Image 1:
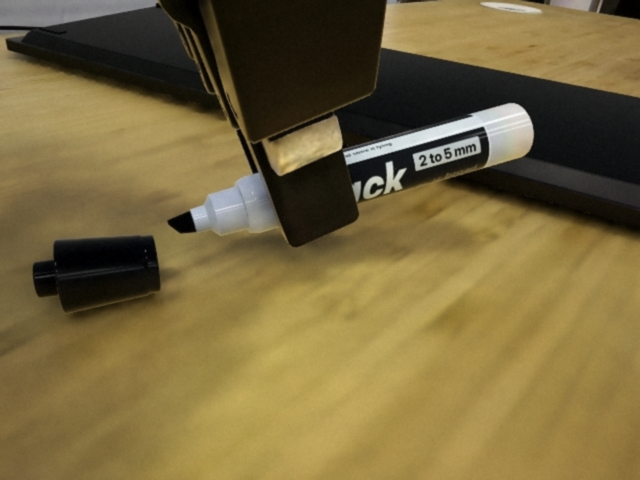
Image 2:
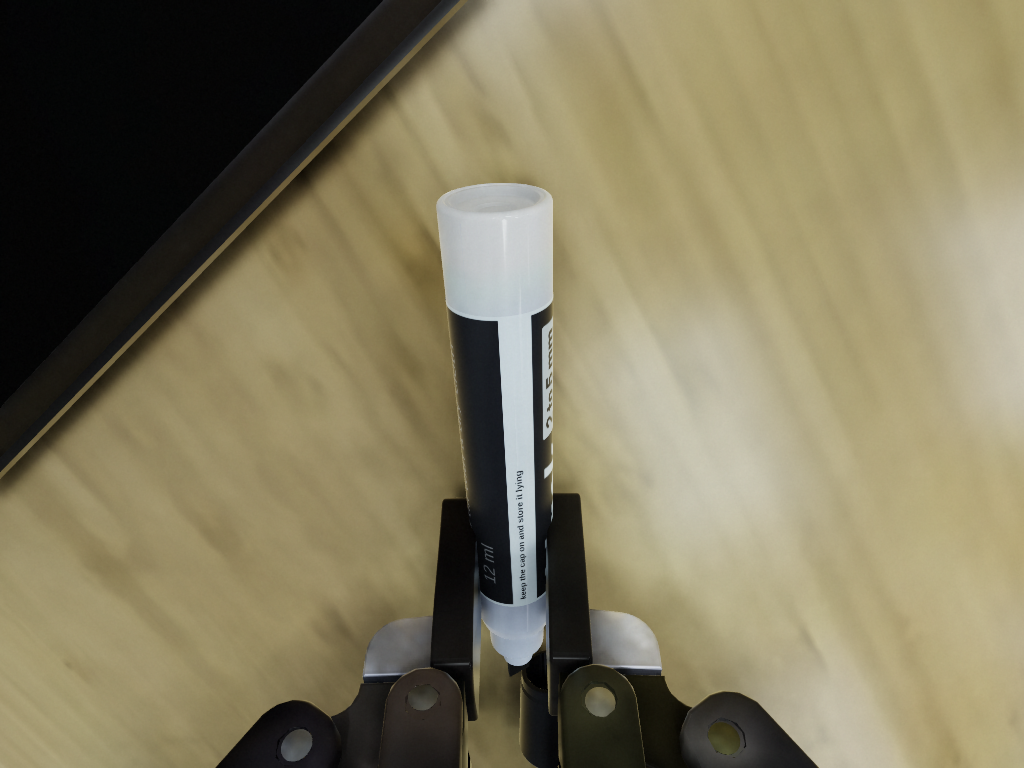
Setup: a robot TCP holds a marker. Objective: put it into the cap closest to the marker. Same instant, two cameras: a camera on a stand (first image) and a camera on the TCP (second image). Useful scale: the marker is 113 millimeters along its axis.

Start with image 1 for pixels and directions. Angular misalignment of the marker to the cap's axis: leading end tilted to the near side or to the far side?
far side

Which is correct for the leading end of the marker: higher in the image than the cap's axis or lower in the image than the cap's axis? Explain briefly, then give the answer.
Leading end at (168, 226), cap at (156, 263)
Gap along the axis ≈ 4.7 mm
Pushed straight in, it lands at (150, 228)
Its miss has a component of 35.3 px toward the top of the picture
Scale that way ≈ 3.75 px/mm
Offset = 35.3 / 3.75 = 9.4 mm
=> higher

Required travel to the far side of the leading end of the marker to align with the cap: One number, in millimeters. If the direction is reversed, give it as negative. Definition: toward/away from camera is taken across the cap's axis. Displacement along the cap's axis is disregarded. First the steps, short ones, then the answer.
Image 1: leading end at (168, 226), cap at (156, 263)
Image 2: leading end at (515, 672), cap at (552, 670)
Let g be the gap along the axis, d the offset away from image 1's camera, and s the offset downward in image 1
s ≈ -9.4 mm
In image 1 it looks 4.5 mm out along the axis: 1.0 g - 0.06 d = 4.5
In image 2 it looks -8.8 mm across the axis (right is positive): -0.86 d + 0.51 s = -8.8
Solving: g = 4.8 mm, d = 4.7 mm
=> -4.7

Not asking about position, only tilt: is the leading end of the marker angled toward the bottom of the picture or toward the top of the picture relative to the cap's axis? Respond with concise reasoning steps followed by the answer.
Leading end at (168, 226)
50 mm back along its center line: (336, 178)
If it were straight, that would be at (335, 206)
The difference has a component of 26.0 px toward the top of the picture
At about 3.3 px/mm, that's 26.0 / 3.3 = 7.9 mm
Its back end leans asin(7.9 / 50) = 9° that way, so its leading end points toward the bottom of the picture
=> down

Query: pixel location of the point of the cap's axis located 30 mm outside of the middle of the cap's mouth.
(266, 247)

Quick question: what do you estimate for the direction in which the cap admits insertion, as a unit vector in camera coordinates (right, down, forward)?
[-0.92, 0.13, -0.36]

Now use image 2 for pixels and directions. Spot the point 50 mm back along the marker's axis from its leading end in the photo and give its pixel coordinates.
(506, 513)

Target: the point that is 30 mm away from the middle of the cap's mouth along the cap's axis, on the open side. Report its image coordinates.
(548, 567)

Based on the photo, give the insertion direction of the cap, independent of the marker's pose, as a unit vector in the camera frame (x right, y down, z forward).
[0.05, 0.94, 0.34]

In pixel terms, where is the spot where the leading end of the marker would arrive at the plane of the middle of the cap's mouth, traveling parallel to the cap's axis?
(516, 688)

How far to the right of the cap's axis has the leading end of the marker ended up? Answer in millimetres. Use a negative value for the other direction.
-9.0

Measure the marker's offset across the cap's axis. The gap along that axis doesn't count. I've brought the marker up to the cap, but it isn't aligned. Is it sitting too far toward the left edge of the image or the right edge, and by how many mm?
The left edge, 9.0 mm

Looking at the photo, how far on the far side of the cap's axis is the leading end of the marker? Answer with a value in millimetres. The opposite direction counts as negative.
-5.4

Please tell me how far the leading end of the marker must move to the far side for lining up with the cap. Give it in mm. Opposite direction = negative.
5.4
